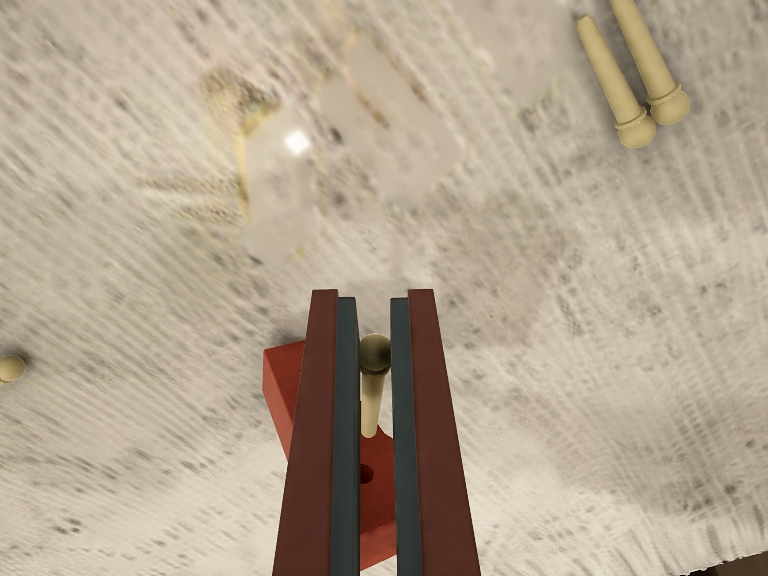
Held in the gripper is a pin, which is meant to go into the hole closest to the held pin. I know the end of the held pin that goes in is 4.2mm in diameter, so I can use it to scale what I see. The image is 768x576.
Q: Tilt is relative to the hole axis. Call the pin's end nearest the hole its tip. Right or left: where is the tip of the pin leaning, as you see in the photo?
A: right
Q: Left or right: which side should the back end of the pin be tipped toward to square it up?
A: Right
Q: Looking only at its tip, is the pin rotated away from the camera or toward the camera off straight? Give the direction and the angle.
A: Away from the camera, 4°
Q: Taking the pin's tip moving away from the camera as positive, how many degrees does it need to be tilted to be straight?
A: -4°
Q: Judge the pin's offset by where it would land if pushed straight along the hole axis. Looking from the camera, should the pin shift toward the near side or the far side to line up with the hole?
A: Near side
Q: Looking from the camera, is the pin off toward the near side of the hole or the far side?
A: Far side
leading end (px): (368, 433)
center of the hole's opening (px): (362, 473)
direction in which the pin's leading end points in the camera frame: [-0.07, 0.76, 0.65]
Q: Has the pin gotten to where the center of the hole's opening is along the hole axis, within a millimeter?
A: no
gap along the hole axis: 7.1 mm
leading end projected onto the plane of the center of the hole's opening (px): (364, 453)
